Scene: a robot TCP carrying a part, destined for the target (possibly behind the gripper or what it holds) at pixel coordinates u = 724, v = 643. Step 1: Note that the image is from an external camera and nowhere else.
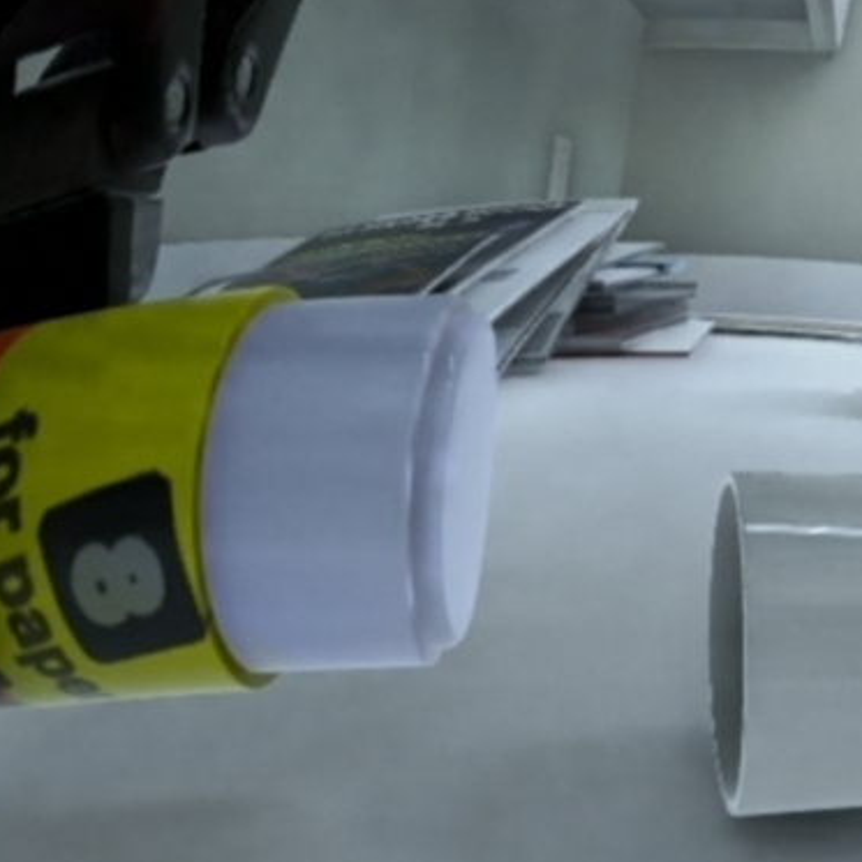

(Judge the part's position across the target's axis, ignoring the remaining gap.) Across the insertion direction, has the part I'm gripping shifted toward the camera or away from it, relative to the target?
It has shifted toward the camera.

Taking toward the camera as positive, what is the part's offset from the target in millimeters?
8 mm

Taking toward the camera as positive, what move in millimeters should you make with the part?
-8 mm

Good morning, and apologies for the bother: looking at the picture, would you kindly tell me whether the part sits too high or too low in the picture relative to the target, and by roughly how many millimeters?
Too high, by 14 mm

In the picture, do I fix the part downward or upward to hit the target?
Fix it downward in the picture.

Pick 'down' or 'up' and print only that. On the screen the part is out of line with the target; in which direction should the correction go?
down

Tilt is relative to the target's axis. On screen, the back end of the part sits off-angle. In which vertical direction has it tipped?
Up

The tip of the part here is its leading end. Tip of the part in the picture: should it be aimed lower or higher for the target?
higher
